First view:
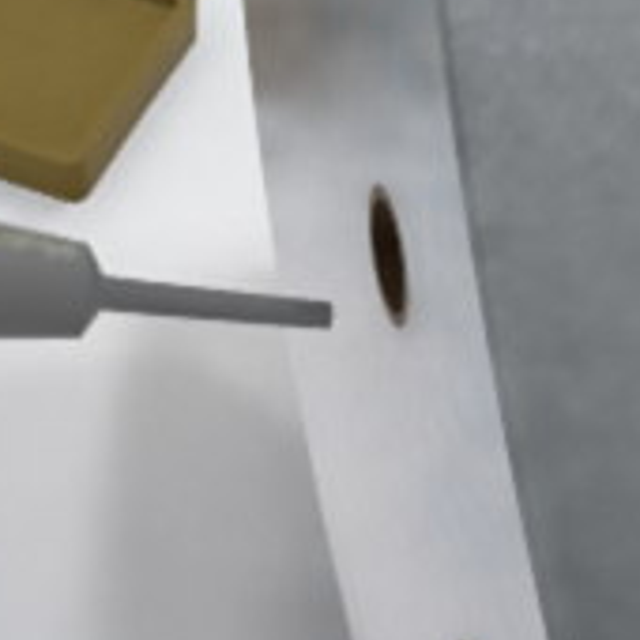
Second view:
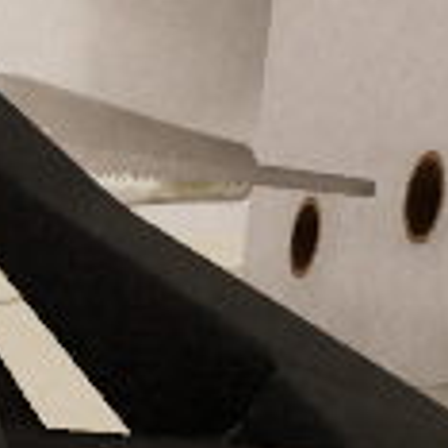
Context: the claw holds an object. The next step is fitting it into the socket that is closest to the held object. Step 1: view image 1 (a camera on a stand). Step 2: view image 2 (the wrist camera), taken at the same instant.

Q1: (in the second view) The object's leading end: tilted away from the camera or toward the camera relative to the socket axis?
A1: away

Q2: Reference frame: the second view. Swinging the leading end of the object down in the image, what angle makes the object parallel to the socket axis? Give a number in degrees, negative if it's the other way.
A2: 4

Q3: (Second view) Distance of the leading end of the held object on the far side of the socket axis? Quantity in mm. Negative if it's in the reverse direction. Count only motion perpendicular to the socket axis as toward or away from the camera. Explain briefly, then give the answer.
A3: The second view: leading end at [371, 188], socket at [423, 197]
The first view: leading end at [328, 315], socket at [387, 256]
Let g be the gap along the axis, d the offset away from the second view's camera, and s the offset downward in the second view
s ≈ 0.2 mm
In the second view it looks 5.9 mm out along the axis: 0.91 g + 0.41 d = 5.9
In the first view it looks 3.5 mm across the axis (down is positive): 0.97 d + 0.22 s = 3.5
Solving: g = 4.9 mm, d = 3.6 mm
Answer: 3.6
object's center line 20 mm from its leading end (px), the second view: [223, 171]
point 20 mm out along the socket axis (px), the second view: [257, 162]
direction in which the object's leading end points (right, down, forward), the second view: [0.86, 0.17, 0.49]
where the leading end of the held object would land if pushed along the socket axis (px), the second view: [410, 197]
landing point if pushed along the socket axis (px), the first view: [393, 304]
